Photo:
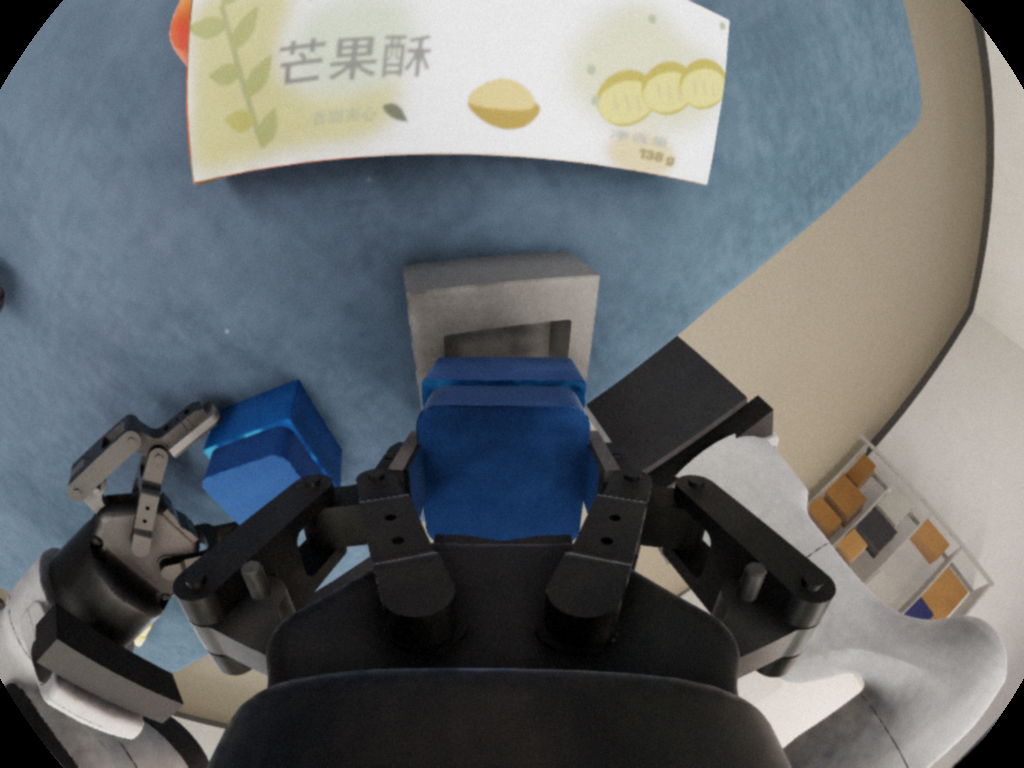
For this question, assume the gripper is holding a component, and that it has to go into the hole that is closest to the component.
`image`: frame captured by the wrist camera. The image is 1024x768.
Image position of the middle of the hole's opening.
(509, 381)
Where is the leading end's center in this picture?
(504, 421)
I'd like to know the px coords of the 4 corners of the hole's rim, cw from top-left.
(442, 334), (571, 319), (561, 418), (452, 438)
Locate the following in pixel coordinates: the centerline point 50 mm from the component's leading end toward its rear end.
(503, 471)
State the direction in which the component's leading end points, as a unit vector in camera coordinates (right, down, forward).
[-0.01, -0.29, 0.96]
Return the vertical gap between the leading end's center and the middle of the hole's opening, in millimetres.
20.8 mm
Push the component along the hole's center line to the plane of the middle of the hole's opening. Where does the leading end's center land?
(493, 396)
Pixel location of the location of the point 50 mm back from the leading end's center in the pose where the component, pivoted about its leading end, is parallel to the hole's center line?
(537, 498)
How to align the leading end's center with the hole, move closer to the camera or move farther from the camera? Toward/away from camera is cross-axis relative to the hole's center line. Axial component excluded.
closer
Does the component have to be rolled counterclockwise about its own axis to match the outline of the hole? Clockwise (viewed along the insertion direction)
yes
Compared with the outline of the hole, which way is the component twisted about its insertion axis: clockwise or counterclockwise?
It's twisted clockwise.
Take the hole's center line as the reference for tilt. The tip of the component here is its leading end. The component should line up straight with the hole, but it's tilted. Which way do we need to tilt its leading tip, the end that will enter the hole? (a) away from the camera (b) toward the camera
b
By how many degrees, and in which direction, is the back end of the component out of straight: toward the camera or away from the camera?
22.7°, toward the camera
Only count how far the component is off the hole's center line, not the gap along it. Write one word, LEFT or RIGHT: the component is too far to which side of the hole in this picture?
LEFT
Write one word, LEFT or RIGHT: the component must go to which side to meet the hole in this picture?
RIGHT
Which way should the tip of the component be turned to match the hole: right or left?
Left
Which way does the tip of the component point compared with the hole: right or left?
Right
